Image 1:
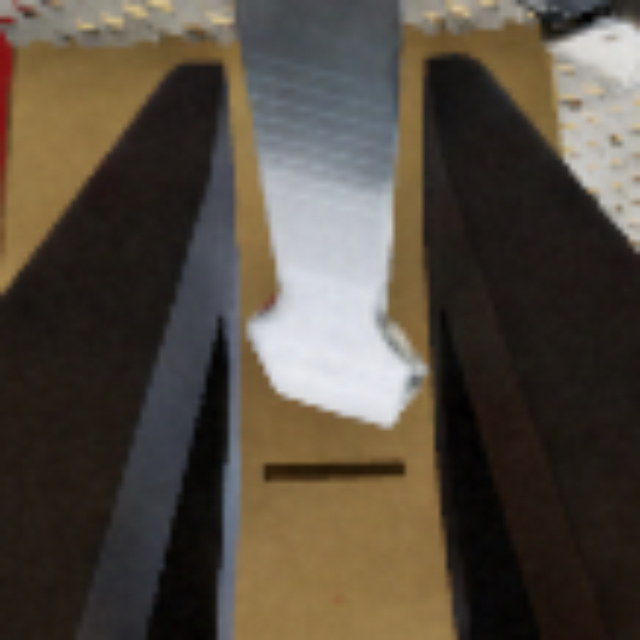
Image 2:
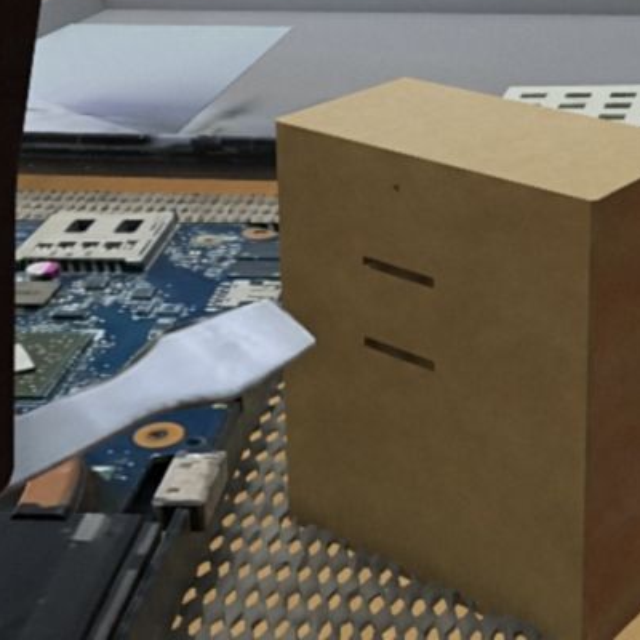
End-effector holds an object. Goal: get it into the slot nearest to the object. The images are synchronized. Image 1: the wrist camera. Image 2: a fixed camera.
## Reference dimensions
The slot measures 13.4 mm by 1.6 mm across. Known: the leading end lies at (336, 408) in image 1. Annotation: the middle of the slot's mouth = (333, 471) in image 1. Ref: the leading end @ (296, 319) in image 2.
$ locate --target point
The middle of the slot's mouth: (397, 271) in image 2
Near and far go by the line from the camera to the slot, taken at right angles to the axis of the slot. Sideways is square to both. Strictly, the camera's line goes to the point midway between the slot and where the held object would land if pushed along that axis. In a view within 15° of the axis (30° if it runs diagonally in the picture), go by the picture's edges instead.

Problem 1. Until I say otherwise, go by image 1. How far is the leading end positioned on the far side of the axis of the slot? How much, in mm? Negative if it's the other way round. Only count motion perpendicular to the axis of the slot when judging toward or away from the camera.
0.1
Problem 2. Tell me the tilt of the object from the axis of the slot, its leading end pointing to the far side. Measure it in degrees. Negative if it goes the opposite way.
0
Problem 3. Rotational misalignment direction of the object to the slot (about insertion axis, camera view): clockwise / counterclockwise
clockwise
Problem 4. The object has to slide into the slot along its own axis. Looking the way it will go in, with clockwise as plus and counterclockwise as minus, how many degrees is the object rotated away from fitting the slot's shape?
+18°
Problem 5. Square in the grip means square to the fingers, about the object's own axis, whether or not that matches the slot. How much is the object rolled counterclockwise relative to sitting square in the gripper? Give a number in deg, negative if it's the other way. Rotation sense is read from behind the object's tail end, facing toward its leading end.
-18
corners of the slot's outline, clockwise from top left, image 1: (260, 464), (405, 460), (405, 476), (261, 480)
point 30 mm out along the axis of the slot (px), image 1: (327, 372)
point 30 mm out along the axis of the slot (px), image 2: (241, 347)
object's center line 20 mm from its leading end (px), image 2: (178, 375)
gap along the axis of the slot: 19.8 mm
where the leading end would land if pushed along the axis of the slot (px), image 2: (394, 271)
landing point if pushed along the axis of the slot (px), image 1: (339, 469)
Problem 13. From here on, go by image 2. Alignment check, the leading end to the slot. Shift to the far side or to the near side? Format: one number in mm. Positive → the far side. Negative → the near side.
-0.5
